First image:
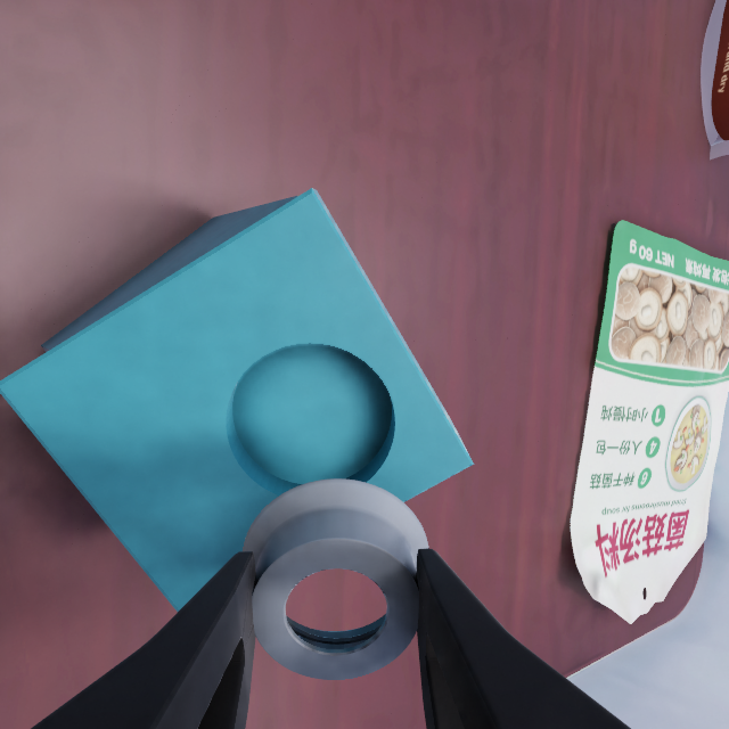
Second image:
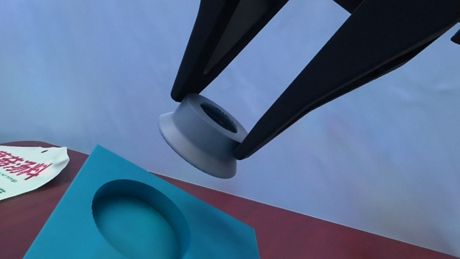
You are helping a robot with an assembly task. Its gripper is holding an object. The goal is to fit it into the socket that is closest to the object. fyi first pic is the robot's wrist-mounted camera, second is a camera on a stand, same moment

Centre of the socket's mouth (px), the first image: [311, 425]
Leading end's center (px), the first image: [336, 561]
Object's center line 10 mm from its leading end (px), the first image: [336, 593]
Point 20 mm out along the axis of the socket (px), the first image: [306, 460]
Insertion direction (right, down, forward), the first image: [-0.04, -0.26, 0.96]
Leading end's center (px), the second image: [197, 145]
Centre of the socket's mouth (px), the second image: [145, 218]
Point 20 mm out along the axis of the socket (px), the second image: [173, 181]
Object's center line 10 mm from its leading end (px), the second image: [212, 127]
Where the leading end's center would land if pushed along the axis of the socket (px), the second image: [161, 193]
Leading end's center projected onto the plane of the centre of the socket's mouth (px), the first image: [336, 495]

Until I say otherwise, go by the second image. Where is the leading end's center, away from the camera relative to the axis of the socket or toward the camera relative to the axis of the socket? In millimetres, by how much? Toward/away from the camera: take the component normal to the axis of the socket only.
Away, 19.7 mm

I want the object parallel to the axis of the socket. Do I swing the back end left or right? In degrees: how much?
0°

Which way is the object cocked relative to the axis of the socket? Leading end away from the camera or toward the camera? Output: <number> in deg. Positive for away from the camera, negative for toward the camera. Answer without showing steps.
-2

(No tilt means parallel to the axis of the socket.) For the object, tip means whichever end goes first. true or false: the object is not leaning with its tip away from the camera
true
